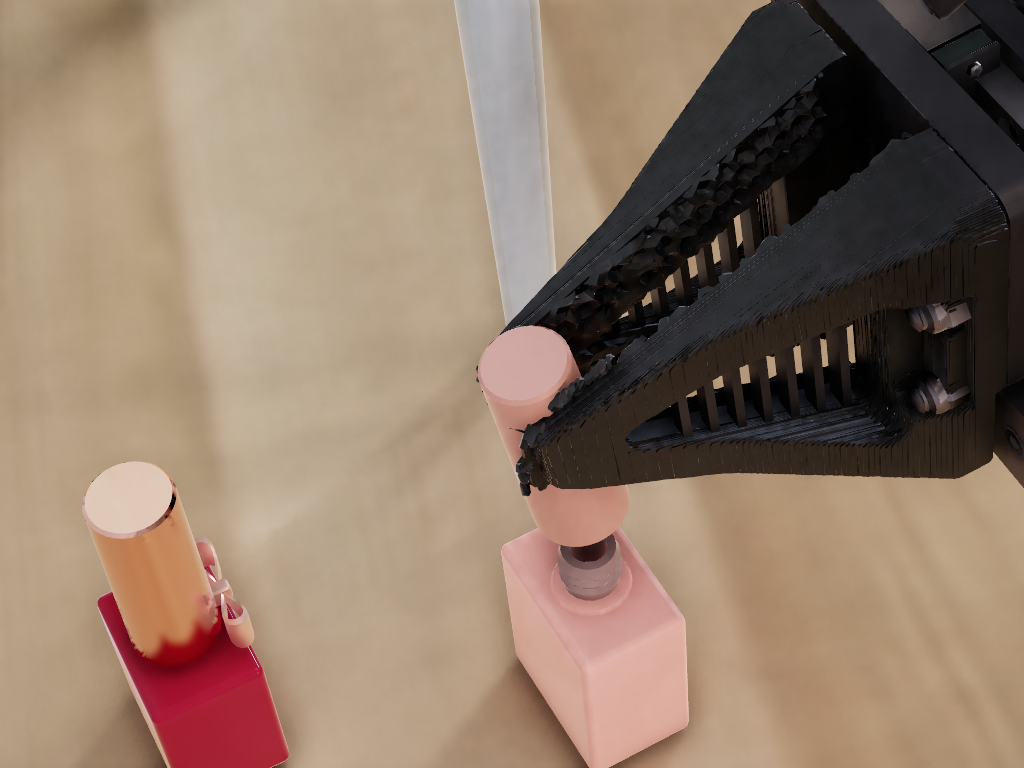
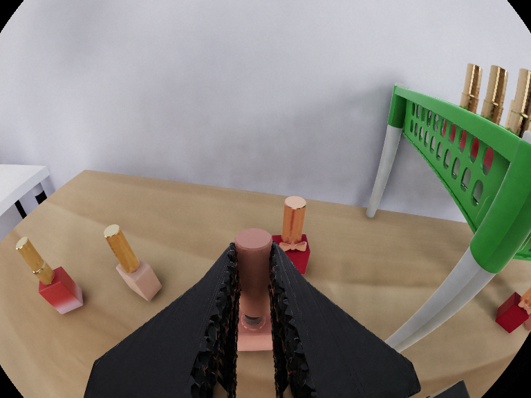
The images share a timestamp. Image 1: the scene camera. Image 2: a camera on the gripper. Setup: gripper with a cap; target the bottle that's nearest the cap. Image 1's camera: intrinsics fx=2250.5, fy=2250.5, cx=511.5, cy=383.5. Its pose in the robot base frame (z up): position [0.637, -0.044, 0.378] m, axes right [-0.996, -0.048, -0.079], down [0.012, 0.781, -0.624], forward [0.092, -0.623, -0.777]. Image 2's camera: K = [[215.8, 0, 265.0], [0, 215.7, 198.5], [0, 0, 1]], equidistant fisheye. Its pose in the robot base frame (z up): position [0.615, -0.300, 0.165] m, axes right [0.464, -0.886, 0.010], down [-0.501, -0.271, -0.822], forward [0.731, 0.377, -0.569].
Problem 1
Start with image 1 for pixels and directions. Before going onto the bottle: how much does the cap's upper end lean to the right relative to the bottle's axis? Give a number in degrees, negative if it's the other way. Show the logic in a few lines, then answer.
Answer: Bottom at [580, 503]
30 mm back along its center line: [542, 410]
If it were straight, that would be at [570, 396]
The difference has a component of 28.9 px to the left
At about 6.12 px/mm, that's 28.9 / 6.12 = 4.7 mm
Its upper end leans asin(4.7 / 30) = 9° that way, so its bottom points to the right
=> -9

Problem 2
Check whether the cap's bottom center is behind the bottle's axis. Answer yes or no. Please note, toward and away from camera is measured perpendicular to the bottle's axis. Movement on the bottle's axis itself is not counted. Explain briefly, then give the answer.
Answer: Image 1: bottom at [580, 503], bottle at [588, 546]
Image 2: bottom at [255, 304], bottle at [252, 312]
Let g be the gap along the axis, d the offset away from image 1's camera, and s the offset to the right in image 1
s ≈ -0.6 mm
In image 1 it looks 7.5 mm out along the axis: 0.57 g + 0.82 d = 7.5
In image 2 it looks 4.1 mm out along the axis: 0.43 g - 0.43 d - 0.8 s = 4.1
Solving: g = 10.4 mm, d = 1.9 mm
=> Yes

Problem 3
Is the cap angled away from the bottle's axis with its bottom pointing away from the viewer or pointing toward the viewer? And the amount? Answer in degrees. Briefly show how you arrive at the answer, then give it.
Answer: If it were straight, the cap would be seen about 36° from end-on
It's seen about 33° from end-on
Its upper end leans 36 - 33 = 3° toward the viewer, so its bottom points away from the viewer
=> Away, 3°

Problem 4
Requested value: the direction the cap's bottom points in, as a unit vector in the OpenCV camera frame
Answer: [0.23, 0.55, 0.80]

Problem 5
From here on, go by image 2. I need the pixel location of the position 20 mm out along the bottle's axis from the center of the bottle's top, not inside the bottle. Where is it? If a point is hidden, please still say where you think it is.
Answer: [251, 295]

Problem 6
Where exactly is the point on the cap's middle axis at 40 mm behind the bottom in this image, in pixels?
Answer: [253, 245]

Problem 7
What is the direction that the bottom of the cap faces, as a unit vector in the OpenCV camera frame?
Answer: [0.00, 0.91, 0.42]

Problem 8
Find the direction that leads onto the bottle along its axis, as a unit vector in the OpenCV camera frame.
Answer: [-0.01, 0.82, 0.57]

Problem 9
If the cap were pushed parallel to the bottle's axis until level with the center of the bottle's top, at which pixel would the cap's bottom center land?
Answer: [256, 312]

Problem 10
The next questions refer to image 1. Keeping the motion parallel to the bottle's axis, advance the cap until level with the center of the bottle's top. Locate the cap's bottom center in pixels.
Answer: [584, 537]

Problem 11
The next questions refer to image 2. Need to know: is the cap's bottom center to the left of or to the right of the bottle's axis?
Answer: Right

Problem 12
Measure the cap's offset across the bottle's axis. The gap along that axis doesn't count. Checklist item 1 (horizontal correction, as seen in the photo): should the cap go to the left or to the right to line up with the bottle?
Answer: Left
